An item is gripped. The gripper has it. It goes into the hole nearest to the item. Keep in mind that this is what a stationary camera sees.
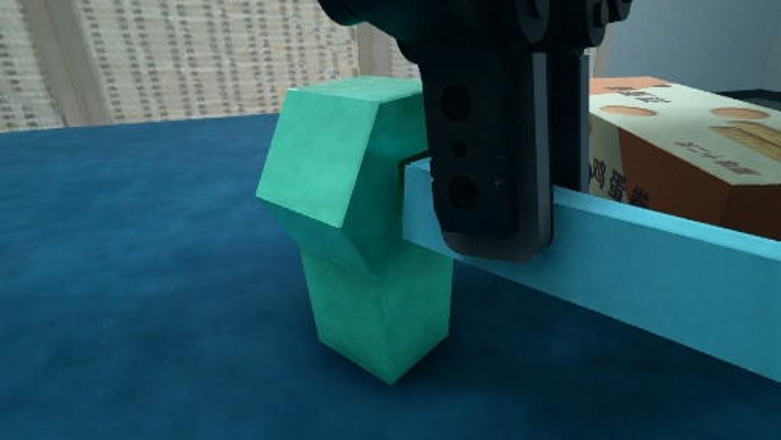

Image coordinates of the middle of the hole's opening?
[420, 189]
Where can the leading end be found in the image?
[424, 194]
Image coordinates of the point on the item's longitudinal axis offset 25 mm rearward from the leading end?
[513, 222]
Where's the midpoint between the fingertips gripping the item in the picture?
[515, 206]
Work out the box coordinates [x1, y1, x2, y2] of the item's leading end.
[402, 152, 446, 238]
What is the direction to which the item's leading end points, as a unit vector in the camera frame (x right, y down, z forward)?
[-0.74, -0.28, 0.61]
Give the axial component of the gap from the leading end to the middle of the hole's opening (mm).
4.2
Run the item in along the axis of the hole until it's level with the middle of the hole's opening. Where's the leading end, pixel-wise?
[411, 190]
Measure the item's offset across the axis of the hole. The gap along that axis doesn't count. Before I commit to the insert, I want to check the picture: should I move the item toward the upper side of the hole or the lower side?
Move it toward the upper side in the picture.
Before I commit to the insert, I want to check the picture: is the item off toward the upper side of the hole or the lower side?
It's off toward the lower side in the picture.
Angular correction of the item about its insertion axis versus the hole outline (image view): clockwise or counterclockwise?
counterclockwise
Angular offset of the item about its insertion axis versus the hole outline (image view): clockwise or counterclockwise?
clockwise
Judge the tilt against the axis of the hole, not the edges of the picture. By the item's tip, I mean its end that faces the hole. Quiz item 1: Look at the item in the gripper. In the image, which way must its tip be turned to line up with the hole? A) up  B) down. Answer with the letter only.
B
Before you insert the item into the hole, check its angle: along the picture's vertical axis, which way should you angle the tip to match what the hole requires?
Down
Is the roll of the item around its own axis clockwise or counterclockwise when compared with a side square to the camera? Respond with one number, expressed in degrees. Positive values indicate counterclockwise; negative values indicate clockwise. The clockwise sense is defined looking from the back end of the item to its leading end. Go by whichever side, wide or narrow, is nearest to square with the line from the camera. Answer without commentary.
24
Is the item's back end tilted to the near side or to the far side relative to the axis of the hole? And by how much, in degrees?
0 degrees
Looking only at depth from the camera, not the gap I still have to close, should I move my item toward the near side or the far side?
Toward the far side.
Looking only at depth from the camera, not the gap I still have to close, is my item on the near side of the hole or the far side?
It's on the near side.
